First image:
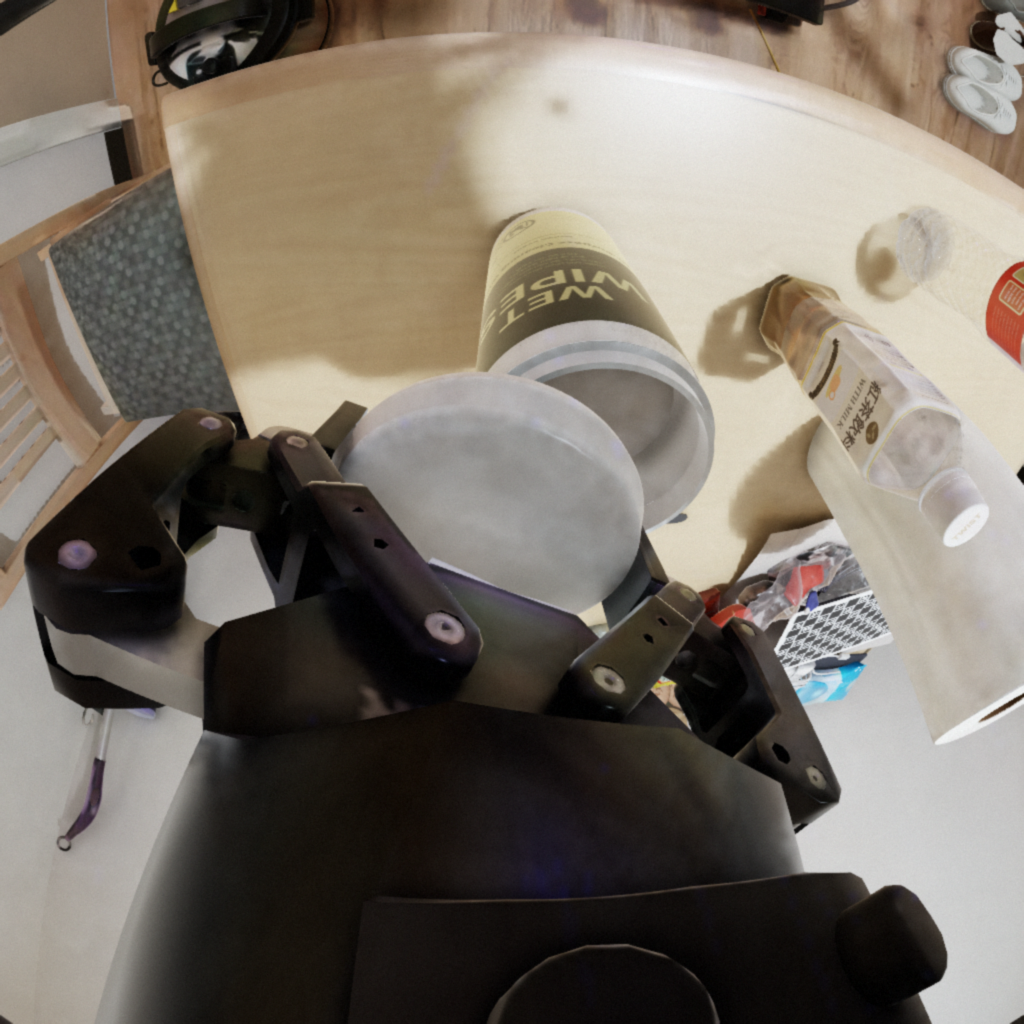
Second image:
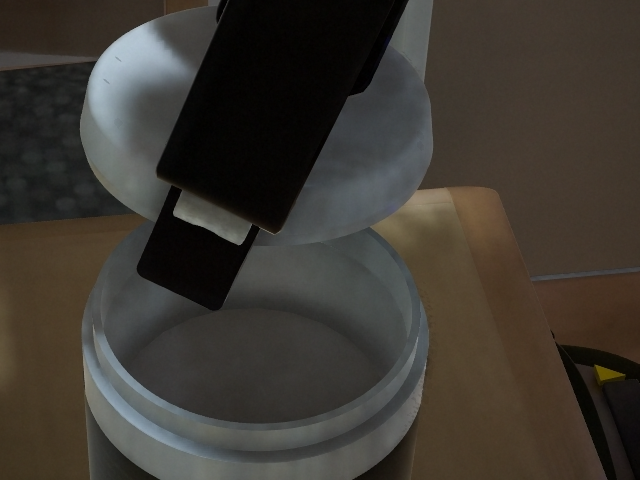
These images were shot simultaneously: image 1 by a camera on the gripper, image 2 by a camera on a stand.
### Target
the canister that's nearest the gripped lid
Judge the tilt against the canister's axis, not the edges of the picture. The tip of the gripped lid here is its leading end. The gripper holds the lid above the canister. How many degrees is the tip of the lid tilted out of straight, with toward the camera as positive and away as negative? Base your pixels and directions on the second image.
+6°
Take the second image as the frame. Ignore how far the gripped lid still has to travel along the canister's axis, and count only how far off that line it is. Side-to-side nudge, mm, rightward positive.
1 mm
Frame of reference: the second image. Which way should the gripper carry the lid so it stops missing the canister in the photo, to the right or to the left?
It should carry it to the right.
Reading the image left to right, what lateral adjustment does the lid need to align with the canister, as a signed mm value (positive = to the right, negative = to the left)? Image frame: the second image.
+1 mm
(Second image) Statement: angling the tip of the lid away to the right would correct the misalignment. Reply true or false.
true
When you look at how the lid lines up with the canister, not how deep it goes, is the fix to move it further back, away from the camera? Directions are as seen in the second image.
No
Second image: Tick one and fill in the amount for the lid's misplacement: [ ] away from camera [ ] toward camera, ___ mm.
Away from camera, 34 mm
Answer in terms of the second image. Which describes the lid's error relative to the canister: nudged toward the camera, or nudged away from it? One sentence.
It's nudged away from the camera.
